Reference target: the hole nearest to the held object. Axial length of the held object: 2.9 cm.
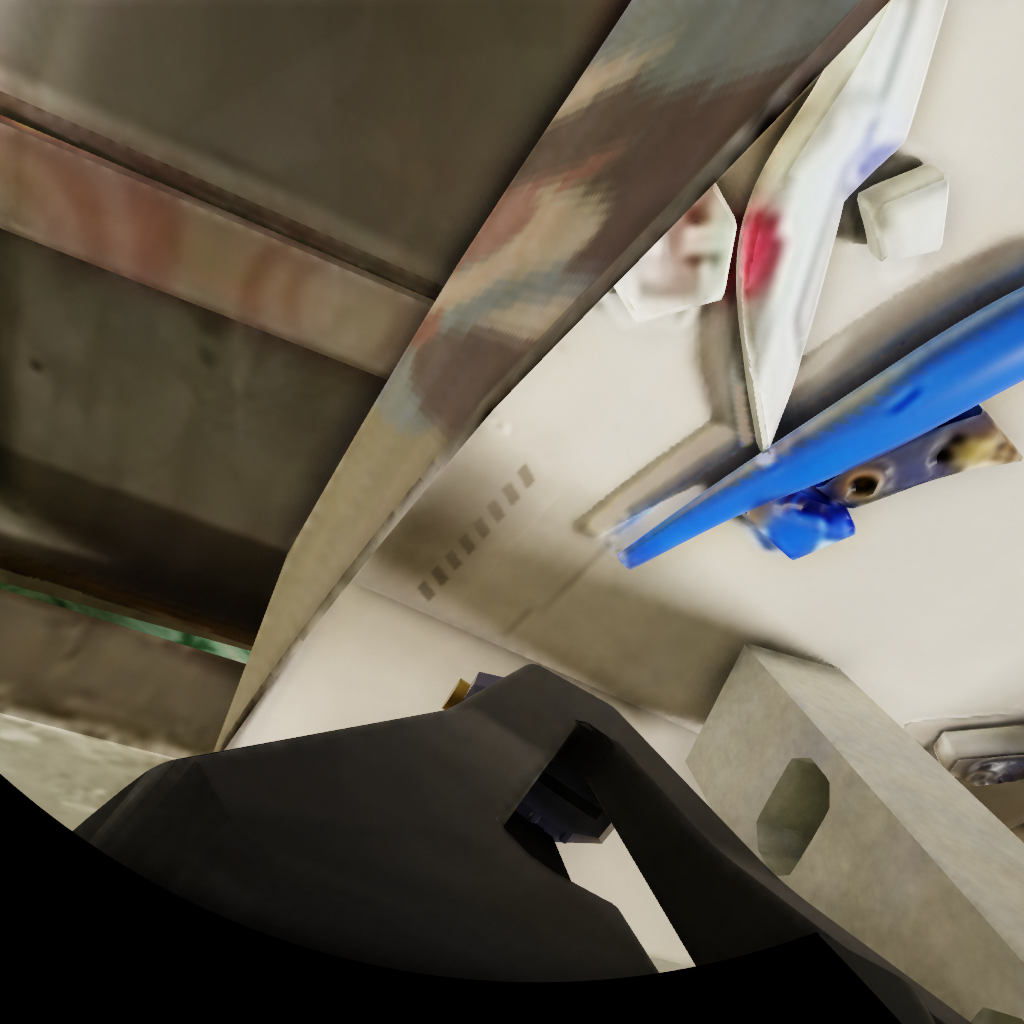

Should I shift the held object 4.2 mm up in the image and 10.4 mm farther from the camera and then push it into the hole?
No. Swing the held object's rear end 21° down in the image and 7° closer to the camera, pivoting on its leading end. Then make that move, and push it straight in.

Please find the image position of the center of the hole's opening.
(790, 815)

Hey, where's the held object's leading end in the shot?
(622, 809)

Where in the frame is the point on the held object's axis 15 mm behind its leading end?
(532, 748)

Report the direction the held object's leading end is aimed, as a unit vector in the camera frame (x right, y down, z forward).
[0.83, 0.56, -0.01]

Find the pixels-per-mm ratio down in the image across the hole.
6.4

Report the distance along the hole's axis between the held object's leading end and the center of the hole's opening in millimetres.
35.9 mm

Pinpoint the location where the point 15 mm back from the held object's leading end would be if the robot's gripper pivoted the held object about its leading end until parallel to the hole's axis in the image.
(522, 788)

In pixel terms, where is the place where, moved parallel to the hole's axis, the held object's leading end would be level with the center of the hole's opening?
(835, 853)
